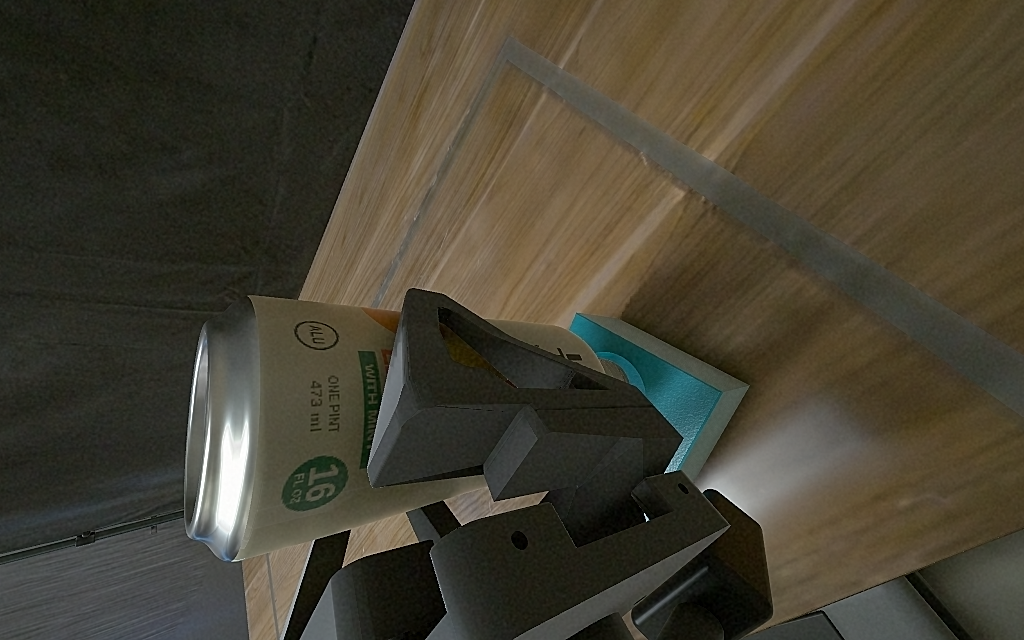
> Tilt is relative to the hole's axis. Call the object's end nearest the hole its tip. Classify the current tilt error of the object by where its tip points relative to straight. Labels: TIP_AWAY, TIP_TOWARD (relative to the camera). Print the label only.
TIP_TOWARD

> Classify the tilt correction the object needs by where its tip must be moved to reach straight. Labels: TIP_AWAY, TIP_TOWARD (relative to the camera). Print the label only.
TIP_AWAY

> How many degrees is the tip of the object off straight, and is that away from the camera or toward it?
3°, toward the camera

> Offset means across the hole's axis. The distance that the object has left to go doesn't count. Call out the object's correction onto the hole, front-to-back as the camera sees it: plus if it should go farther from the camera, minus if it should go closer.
+3.2 mm

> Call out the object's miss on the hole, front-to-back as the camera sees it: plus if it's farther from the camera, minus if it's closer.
-3.2 mm

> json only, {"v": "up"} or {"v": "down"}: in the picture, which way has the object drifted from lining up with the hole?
{"v": "up"}

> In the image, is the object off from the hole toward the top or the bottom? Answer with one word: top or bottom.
top

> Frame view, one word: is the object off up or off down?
up
